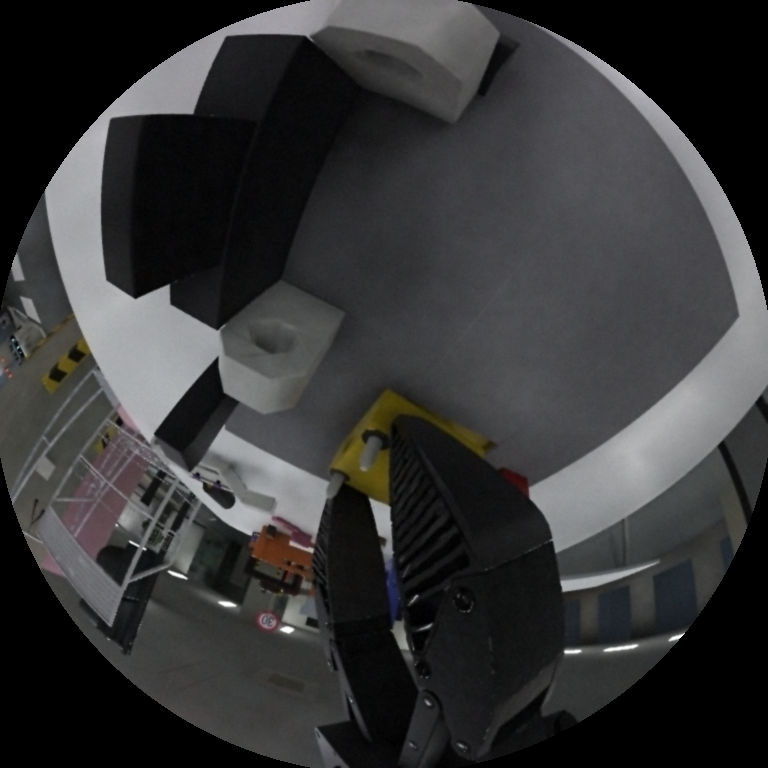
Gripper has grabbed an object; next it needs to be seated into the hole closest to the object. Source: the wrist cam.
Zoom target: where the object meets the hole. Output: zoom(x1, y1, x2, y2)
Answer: zoom(180, 270, 480, 570)
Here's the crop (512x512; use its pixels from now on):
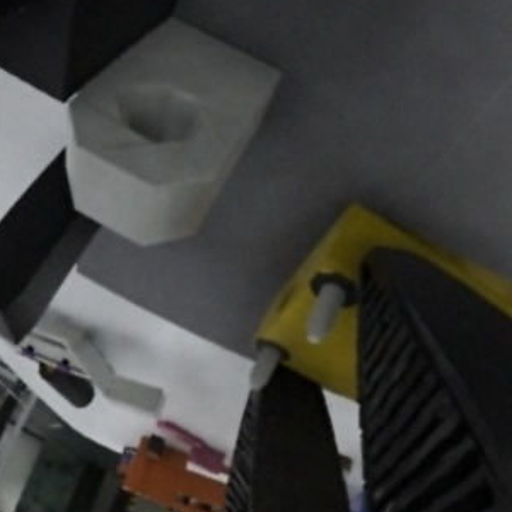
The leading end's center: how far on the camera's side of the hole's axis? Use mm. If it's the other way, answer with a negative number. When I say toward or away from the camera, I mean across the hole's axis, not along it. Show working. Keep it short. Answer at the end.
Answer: Leading end at (388, 299), hole at (418, 308)
Gap along the axis ≈ 5.2 mm
Pushed straight in, it lands at (391, 283)
Its miss has a component of 21.2 px nearer to the camera
Scale that way ≈ 2.2 px/mm
Offset = 21.2 / 2.2 = 9.6 mm
Answer: 9.6
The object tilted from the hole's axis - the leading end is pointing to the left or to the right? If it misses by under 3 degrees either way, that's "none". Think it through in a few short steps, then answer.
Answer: Leading end at (388, 299)
30 mm back along its center line: (353, 405)
If it were straight, that would be at (369, 410)
The difference has a component of 16.5 px to the left
At about 4.7 px/mm, that's 16.5 / 4.7 = 3.5 mm
Its back end leans asin(3.5 / 30) = 7° that way, so its leading end points to the right
Answer: Right
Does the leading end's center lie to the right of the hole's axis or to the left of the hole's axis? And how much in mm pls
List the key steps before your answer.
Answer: Leading end at (388, 299), hole at (418, 308)
Gap along the axis ≈ 5.2 mm
Pushed straight in, it lands at (391, 283)
Its miss has a component of 30.2 px to the left
Scale that way ≈ 3.78 px/mm
Offset = 30.2 / 3.78 = 8.0 mm
Answer: 8.0 mm left
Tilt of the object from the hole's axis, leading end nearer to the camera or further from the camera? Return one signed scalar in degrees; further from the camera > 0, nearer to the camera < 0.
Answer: 2
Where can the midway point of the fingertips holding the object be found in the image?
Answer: (327, 288)
